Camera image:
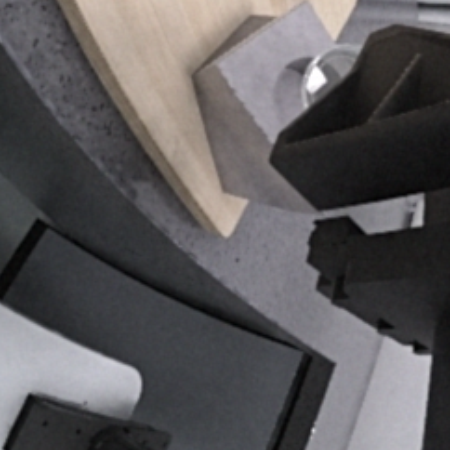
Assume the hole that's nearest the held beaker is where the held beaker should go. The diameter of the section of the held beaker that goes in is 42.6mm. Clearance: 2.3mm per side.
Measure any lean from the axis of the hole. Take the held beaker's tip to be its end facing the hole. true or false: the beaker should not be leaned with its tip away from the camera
true

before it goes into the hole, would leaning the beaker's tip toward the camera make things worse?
no

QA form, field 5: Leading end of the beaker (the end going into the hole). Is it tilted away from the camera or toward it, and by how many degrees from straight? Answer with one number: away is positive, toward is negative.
7.5°

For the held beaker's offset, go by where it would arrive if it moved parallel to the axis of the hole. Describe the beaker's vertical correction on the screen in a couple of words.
Move it down

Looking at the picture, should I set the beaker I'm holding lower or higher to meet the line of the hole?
lower

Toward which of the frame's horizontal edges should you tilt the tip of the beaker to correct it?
Toward the bottom edge
